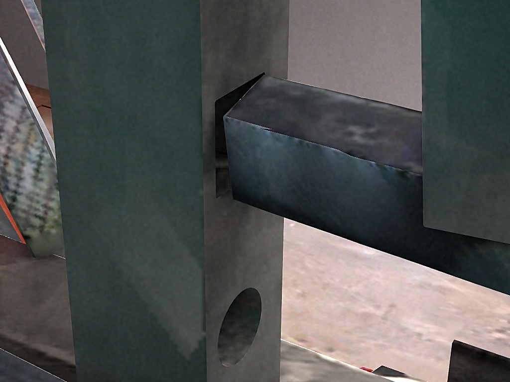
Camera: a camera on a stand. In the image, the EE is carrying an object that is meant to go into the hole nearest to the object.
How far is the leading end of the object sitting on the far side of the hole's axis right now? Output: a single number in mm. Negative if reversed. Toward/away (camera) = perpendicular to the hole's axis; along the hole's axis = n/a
-0.1
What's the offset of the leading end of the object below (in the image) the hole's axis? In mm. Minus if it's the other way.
0.1
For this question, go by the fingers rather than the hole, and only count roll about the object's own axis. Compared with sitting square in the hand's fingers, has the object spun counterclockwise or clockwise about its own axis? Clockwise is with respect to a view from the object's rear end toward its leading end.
counterclockwise
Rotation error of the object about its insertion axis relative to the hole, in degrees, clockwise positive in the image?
-11.6
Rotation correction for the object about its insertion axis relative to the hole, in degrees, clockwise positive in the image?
+11.6
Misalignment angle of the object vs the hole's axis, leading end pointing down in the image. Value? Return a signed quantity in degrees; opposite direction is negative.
-1.1
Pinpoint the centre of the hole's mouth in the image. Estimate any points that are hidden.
(240, 134)
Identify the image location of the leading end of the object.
(246, 136)
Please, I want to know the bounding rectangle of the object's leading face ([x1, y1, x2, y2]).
[219, 73, 270, 199]
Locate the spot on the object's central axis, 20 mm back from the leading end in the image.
(313, 156)
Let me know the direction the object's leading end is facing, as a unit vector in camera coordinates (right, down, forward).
[-0.85, -0.27, 0.44]
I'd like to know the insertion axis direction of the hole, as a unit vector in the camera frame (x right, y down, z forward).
[-0.85, -0.25, 0.46]
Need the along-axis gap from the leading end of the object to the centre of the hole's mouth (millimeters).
1.9
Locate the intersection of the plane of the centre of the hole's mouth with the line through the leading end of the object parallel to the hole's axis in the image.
(240, 135)
